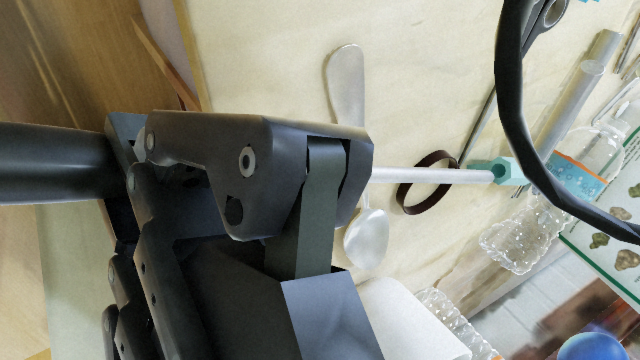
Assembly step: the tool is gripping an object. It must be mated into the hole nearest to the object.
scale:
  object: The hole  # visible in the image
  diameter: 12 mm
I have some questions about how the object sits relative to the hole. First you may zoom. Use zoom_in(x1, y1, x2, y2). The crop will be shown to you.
zoom_in(440, 130, 540, 230)
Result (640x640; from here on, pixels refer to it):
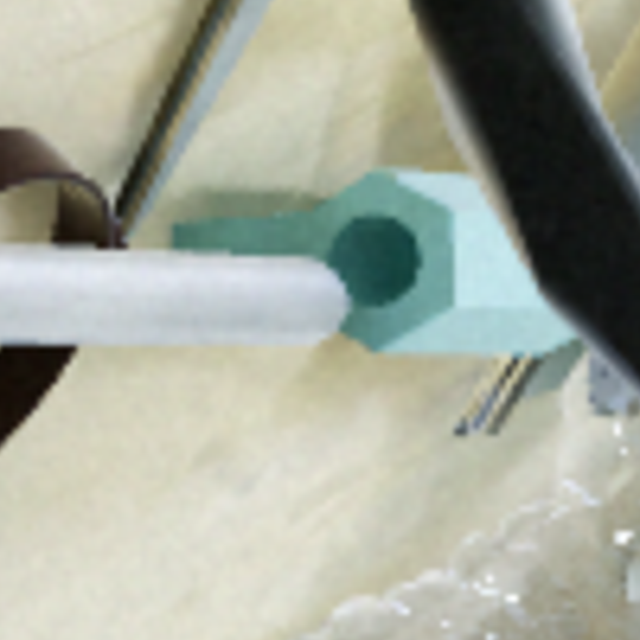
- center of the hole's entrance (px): [373, 260]
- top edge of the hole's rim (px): [376, 213]
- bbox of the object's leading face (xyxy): [277, 262, 352, 341]
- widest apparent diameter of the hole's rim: 94 px
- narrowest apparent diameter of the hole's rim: 91 px
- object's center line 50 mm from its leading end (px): [84, 296]
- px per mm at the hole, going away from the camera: 7.7
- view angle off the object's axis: 28°
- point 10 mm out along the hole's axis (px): [335, 258]
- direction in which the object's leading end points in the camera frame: [0.78, 0.01, 0.63]
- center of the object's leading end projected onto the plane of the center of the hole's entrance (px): [372, 304]
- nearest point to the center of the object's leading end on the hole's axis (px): [316, 257]
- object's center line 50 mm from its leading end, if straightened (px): [90, 295]
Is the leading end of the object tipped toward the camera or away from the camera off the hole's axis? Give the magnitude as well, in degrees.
toward, 1°
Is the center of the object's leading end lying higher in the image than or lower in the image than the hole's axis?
lower
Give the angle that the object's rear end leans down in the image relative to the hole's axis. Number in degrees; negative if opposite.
0
